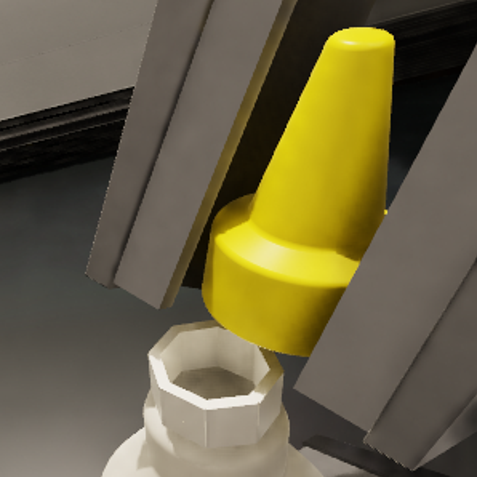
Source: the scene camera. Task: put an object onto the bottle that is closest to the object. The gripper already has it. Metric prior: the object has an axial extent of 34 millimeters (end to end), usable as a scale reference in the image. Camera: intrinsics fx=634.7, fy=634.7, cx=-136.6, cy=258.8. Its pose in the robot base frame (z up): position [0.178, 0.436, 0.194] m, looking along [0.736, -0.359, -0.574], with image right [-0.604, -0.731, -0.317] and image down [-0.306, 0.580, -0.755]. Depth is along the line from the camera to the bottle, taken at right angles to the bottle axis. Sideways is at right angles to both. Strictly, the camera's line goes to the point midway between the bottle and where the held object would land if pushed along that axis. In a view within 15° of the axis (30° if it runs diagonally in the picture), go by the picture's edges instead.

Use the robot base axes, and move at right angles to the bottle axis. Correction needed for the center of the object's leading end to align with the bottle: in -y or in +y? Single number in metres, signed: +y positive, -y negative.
0.0097

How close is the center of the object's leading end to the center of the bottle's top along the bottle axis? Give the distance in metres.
0.0045 m

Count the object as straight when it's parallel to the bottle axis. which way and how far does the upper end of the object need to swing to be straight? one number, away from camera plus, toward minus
-5°

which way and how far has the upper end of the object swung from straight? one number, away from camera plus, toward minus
+5°

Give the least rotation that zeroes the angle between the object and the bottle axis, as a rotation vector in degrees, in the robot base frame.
[-8, 4, 0]

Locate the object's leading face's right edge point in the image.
(389, 318)

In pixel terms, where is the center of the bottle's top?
(212, 361)

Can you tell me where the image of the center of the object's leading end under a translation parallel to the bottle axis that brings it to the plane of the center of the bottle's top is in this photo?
(287, 329)

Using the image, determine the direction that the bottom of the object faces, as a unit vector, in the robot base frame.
[0.06, 0.13, -0.99]

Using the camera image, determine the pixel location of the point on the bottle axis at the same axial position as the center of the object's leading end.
(212, 338)

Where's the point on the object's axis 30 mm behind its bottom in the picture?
(351, 74)

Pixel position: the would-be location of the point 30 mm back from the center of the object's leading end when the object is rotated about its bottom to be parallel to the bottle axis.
(310, 88)

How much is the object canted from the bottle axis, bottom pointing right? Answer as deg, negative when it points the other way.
-6

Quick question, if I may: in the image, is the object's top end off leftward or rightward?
It is off 6° rightward.

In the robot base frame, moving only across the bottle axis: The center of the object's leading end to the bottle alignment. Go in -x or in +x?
+x

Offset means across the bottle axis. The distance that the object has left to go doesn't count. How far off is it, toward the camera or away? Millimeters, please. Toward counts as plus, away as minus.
-7.0 mm

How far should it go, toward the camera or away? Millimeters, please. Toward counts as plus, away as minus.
+7.0 mm

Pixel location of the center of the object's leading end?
(289, 304)
